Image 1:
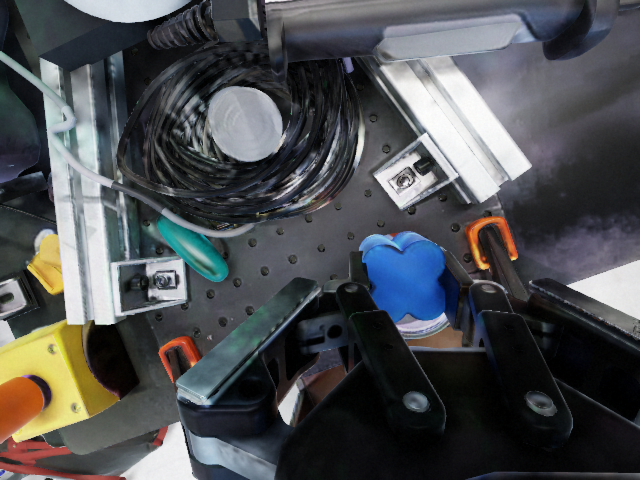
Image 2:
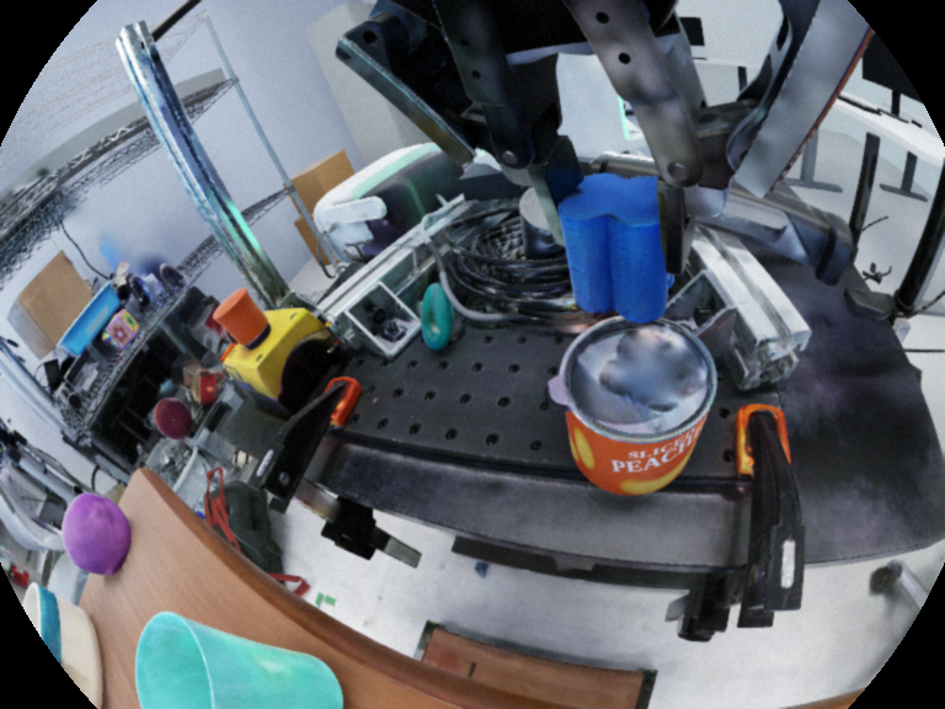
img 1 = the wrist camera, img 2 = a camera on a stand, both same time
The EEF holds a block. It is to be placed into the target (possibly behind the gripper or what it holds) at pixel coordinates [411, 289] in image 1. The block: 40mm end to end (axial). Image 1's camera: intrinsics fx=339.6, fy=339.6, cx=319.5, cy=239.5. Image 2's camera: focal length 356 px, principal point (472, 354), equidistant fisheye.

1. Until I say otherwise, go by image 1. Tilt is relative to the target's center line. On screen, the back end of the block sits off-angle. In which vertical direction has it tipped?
Down

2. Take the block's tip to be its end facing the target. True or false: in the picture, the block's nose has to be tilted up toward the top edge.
False

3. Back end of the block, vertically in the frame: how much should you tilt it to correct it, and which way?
2°, up

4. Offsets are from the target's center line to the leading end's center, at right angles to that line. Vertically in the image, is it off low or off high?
High

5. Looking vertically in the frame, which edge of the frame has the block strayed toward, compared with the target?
The top edge

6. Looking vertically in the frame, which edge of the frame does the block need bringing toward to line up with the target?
The bottom edge

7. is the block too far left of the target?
yes

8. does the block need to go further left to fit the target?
no

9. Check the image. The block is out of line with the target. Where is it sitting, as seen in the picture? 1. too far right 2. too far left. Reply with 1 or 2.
2
